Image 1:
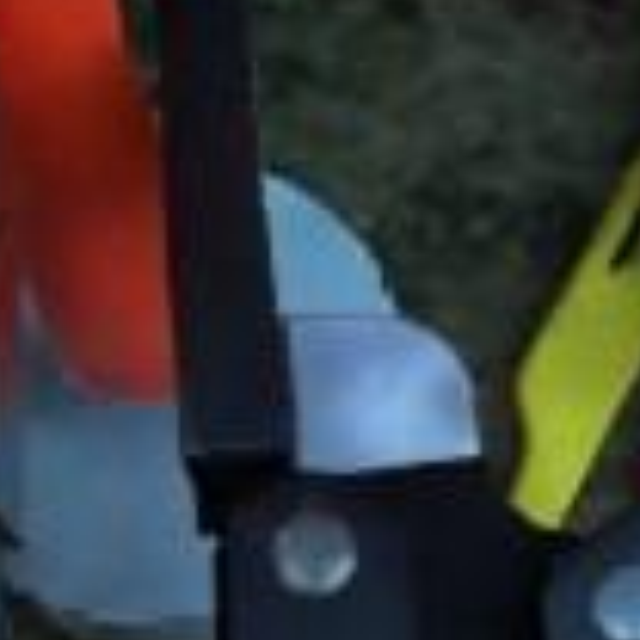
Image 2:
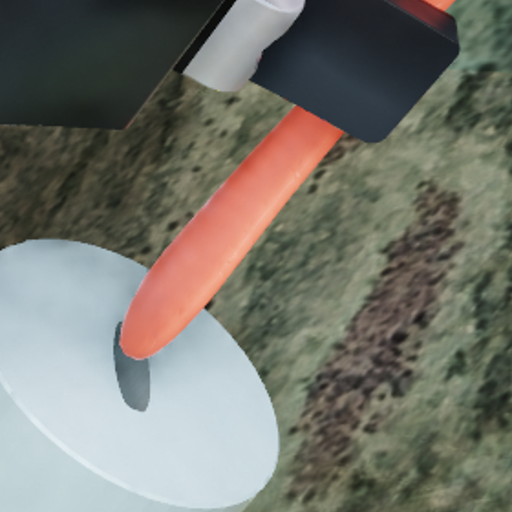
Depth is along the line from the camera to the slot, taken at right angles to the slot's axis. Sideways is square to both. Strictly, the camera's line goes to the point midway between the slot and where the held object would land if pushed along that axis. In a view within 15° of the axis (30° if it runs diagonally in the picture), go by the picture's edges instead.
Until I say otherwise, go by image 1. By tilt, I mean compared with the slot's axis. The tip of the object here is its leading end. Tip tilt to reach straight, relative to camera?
2° away from the camera.
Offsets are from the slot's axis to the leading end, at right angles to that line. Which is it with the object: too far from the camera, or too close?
Too close to the camera, 4.6 mm.
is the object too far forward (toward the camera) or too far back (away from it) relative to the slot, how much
too far forward, 4.6 mm
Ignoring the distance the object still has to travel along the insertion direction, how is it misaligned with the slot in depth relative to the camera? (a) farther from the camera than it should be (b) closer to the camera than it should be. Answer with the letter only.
b
